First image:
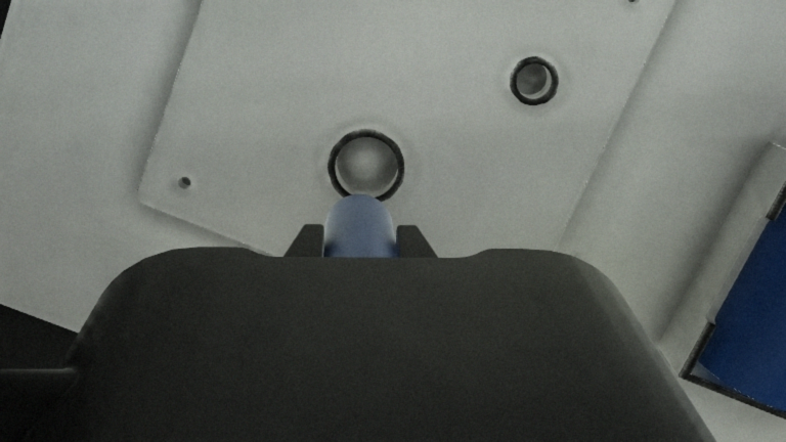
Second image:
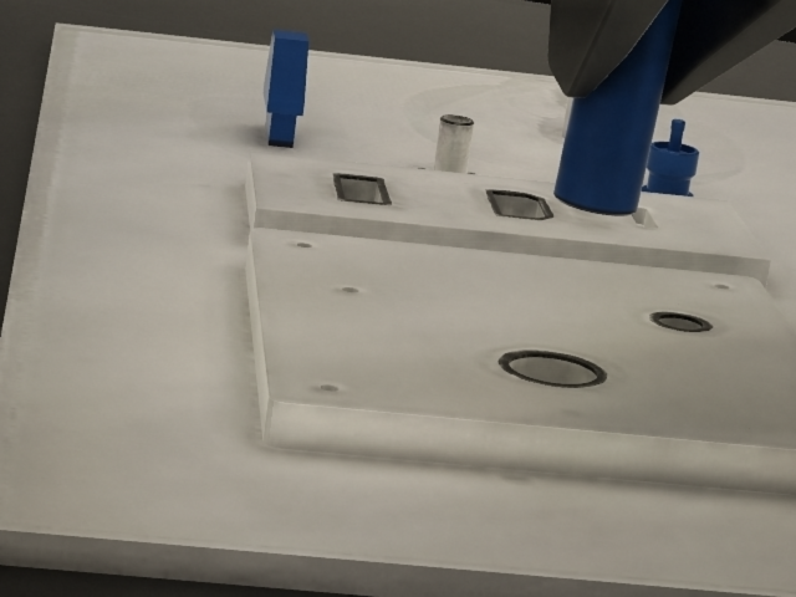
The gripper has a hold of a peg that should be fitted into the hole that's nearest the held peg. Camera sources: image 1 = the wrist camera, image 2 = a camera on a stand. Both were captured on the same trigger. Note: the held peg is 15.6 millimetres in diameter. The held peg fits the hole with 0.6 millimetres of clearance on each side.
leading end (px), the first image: [359, 225]
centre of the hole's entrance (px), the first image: [366, 168]
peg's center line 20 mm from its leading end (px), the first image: [359, 253]
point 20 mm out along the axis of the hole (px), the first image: [363, 186]
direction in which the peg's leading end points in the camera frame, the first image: [-0.05, -0.28, 0.96]
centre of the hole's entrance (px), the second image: [553, 368]
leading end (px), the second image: [594, 204]
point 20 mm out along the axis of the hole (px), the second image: [568, 267]
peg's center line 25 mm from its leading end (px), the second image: [622, 71]
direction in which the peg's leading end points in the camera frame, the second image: [-0.18, 0.95, 0.27]
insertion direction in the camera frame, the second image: [-0.13, 0.95, 0.29]
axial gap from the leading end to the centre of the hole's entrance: 34.2 mm
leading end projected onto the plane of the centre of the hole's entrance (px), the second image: [567, 379]
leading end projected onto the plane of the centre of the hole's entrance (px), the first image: [365, 190]
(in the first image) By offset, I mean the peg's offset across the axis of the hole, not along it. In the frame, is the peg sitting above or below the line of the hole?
Below
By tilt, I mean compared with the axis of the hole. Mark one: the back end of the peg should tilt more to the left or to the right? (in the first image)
left
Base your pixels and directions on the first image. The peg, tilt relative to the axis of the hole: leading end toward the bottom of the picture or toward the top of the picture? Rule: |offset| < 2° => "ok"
ok
